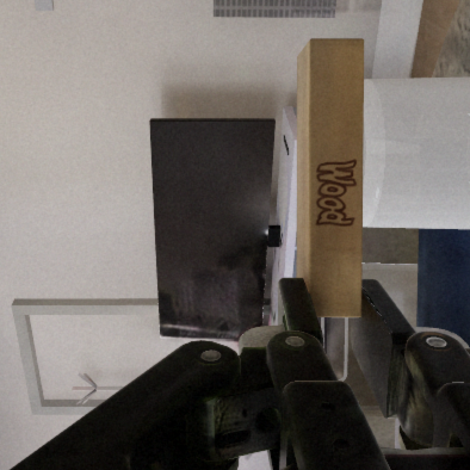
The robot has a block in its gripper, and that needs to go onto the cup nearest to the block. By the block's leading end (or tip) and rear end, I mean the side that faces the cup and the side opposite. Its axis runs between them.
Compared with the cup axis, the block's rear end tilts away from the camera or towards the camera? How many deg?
away, 1°

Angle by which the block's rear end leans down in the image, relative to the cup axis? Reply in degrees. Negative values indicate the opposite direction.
0

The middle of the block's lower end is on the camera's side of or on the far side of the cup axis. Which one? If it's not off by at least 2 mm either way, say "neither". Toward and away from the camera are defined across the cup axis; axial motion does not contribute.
camera's side

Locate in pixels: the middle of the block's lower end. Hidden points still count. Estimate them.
(352, 178)

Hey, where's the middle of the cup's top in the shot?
(349, 153)

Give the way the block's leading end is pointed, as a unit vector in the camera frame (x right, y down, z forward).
[1.00, -0.01, 0.00]

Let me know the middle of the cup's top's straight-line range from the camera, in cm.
17.7 cm

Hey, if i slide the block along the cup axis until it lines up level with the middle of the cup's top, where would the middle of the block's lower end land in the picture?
(357, 178)

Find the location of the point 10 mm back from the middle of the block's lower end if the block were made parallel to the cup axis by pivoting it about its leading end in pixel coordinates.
(317, 178)
